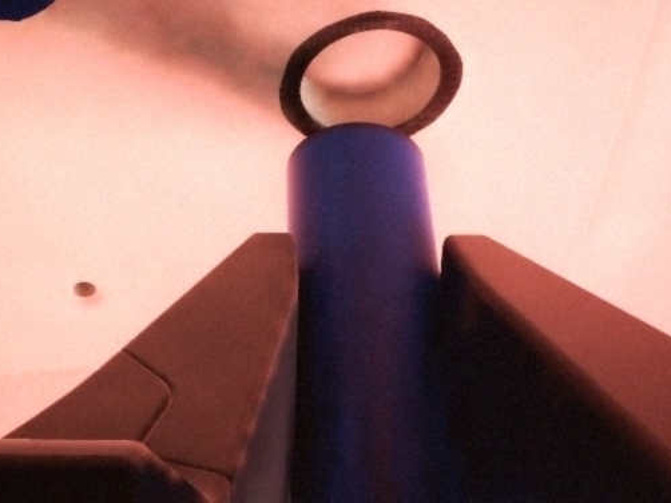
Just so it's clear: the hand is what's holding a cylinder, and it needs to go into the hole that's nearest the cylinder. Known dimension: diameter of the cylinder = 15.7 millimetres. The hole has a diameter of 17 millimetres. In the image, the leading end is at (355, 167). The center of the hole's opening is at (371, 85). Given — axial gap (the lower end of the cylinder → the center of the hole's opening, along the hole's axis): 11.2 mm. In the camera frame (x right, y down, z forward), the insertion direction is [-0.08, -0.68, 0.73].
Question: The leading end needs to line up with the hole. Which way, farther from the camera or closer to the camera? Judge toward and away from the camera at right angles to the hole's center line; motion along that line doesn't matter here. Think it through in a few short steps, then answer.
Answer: Leading end at (355, 167), hole at (371, 85)
Gap along the axis ≈ 11.2 mm
Pushed straight in, it lands at (340, 101)
Its miss has a component of 8.9 px farther from the camera
Scale that way ≈ 6.04 px/mm
Offset = 8.9 / 6.04 = 1.5 mm
Final answer: closer
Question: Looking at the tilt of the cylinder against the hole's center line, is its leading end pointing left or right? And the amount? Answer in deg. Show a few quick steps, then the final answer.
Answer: Leading end at (355, 167)
30 mm back along its center line: (372, 401)
If it were straight, that would be at (403, 395)
The difference has a component of 32.0 px left
At about 10.62 px/mm, that's 32.0 / 10.62 = 3.0 mm
Its rear end leans asin(3.0 / 30) = 6° that way, so its leading end points right
Final answer: 6° right
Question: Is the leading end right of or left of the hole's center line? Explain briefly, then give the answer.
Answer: Leading end at (355, 167), hole at (371, 85)
Gap along the axis ≈ 11.2 mm
Pushed straight in, it lands at (340, 101)
Its miss has a component of 32.9 px left
Scale that way ≈ 8.31 px/mm
Offset = 32.9 / 8.31 = 4.0 mm
Final answer: left
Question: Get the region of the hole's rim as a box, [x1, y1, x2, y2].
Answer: [299, 29, 441, 136]
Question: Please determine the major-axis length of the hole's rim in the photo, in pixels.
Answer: 143
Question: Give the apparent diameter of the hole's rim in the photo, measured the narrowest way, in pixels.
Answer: 104
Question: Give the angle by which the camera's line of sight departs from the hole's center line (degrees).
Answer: 43
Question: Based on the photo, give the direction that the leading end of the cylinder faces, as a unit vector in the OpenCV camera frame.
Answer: [0.02, -0.71, 0.71]
